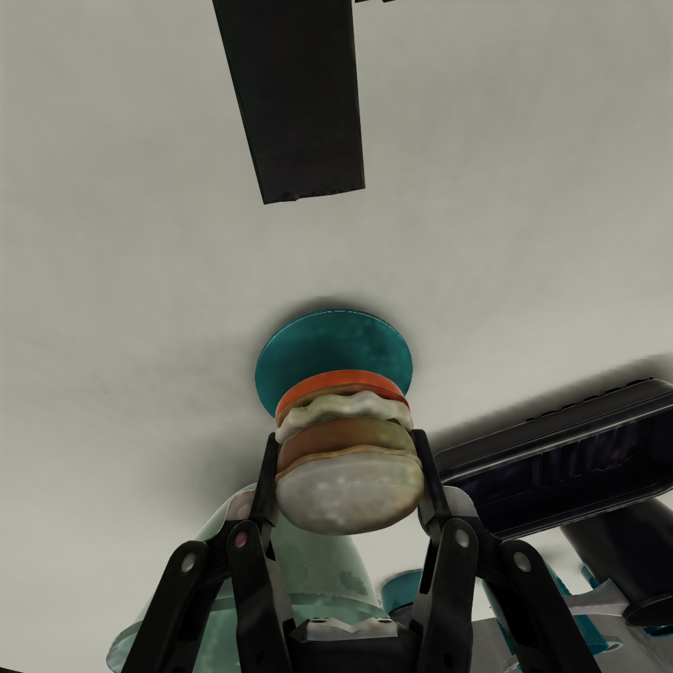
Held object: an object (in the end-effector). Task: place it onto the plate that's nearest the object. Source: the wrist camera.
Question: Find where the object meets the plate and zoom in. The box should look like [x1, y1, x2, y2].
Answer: [120, 190, 490, 560]
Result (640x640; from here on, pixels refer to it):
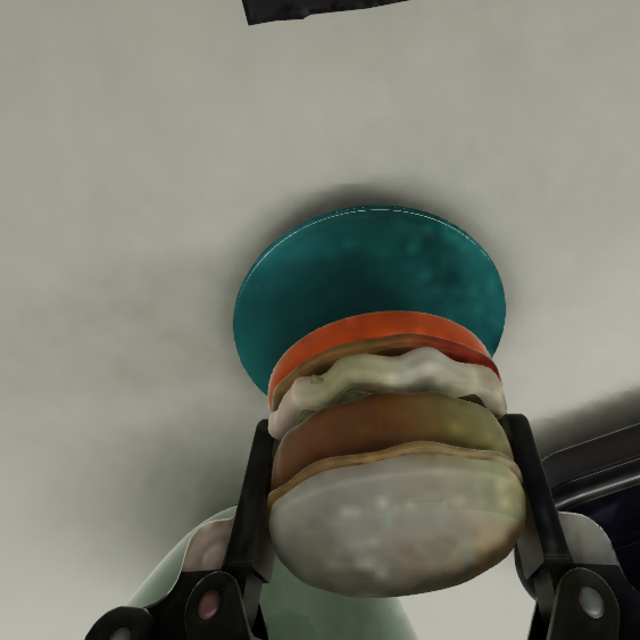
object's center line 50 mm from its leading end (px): (402, 544)
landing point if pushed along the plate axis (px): (377, 354)

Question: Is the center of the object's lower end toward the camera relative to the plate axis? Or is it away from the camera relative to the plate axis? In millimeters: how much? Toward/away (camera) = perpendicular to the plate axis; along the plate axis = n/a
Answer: away, 10 mm

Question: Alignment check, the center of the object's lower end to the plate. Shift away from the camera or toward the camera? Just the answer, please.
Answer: toward
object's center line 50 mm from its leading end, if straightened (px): (400, 524)

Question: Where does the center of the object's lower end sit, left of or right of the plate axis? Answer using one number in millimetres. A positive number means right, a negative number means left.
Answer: 1

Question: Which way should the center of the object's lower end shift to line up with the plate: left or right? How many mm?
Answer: left, 1 mm
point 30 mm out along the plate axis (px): (381, 396)

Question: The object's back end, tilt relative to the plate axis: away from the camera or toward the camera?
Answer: away

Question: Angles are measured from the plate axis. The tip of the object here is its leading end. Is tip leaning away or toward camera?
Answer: toward
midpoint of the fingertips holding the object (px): (389, 405)
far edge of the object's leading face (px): (386, 423)
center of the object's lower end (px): (380, 376)
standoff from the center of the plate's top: 11 mm
